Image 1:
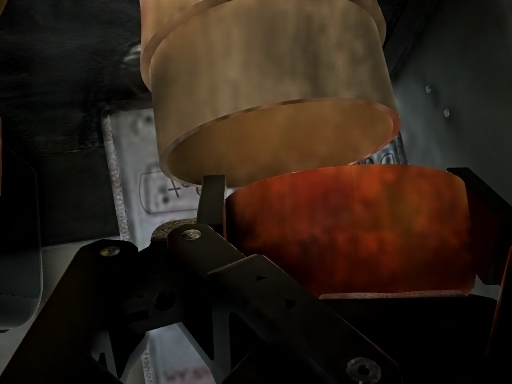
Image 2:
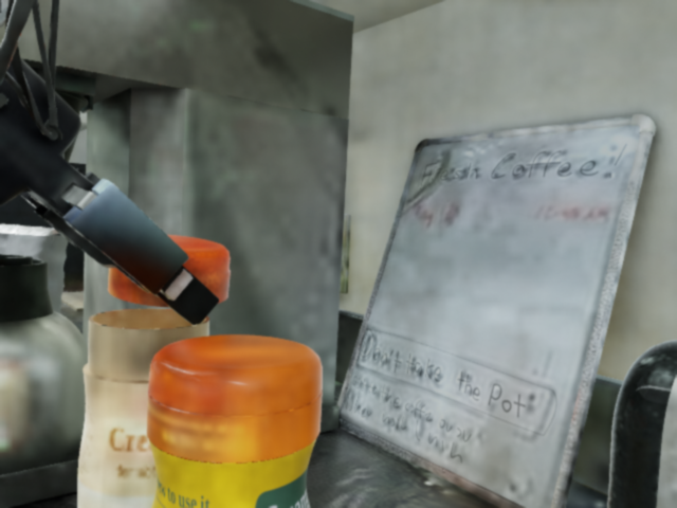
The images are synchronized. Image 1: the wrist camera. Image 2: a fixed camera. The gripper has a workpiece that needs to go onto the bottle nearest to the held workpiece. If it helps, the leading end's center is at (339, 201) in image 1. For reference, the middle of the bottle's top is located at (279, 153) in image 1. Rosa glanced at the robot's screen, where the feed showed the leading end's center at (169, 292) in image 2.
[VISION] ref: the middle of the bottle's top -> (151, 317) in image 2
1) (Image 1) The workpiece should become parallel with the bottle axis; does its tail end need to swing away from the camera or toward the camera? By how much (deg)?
Away, 1 degree
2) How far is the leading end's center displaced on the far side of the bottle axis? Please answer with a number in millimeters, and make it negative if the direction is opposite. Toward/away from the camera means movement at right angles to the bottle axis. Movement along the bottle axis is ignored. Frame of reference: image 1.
21.8
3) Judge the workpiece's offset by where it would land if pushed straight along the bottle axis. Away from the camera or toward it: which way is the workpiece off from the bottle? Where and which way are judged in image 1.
away
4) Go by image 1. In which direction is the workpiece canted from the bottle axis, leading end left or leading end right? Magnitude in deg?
Right, 7 degrees
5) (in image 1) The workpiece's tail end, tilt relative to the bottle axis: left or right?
Left
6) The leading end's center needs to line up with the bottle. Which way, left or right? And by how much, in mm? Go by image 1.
Left, 15.2 mm
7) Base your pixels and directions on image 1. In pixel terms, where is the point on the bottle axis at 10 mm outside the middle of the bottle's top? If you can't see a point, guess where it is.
(285, 186)
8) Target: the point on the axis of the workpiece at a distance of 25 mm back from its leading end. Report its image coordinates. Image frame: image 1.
(345, 279)
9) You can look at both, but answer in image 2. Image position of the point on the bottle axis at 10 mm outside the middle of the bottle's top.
(151, 301)
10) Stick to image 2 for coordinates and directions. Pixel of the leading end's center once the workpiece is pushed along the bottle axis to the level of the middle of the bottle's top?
(168, 311)
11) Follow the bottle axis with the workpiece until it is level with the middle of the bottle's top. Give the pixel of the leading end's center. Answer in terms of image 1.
(331, 165)
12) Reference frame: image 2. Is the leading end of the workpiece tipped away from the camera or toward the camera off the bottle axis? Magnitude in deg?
Away, 6 degrees
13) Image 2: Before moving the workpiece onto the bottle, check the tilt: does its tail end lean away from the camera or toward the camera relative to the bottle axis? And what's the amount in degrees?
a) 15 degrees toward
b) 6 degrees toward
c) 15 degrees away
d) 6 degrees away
b
